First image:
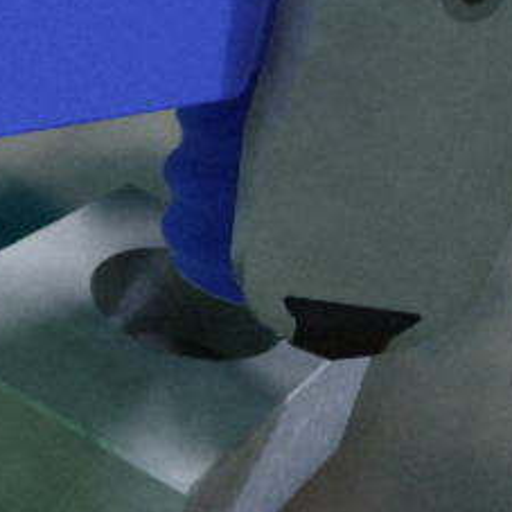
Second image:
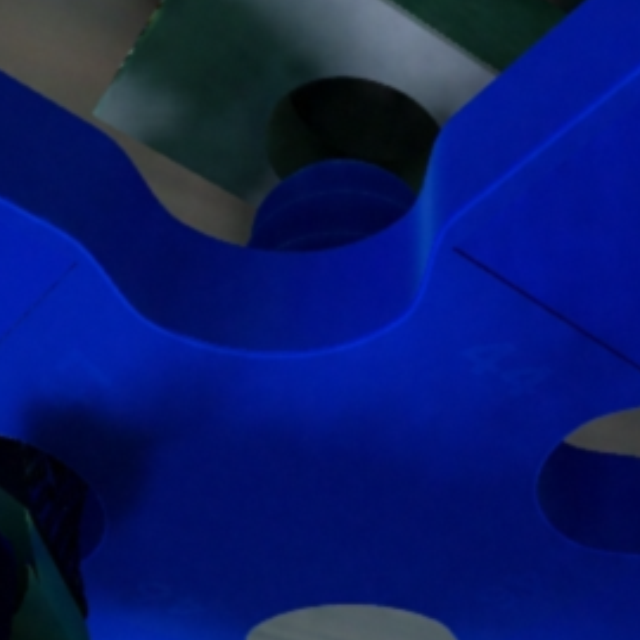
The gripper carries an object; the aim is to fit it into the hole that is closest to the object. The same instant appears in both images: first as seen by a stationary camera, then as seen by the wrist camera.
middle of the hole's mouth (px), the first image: x=191, y=300
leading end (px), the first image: x=245, y=276
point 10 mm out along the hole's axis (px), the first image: x=211, y=222
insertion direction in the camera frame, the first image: [-0.21, 0.78, 0.58]
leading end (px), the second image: x=348, y=207
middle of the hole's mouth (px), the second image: x=356, y=152
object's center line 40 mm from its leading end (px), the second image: x=320, y=495
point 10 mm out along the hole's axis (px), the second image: x=340, y=207
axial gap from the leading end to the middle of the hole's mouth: 4 mm
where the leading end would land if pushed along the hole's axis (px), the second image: x=354, y=184
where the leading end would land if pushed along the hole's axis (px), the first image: x=236, y=309
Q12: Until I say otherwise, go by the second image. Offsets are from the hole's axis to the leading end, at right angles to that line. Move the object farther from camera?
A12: No
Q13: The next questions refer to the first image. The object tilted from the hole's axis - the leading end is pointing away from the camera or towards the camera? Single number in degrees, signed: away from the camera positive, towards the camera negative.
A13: -7
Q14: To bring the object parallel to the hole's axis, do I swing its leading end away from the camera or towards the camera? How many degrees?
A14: away, 7°
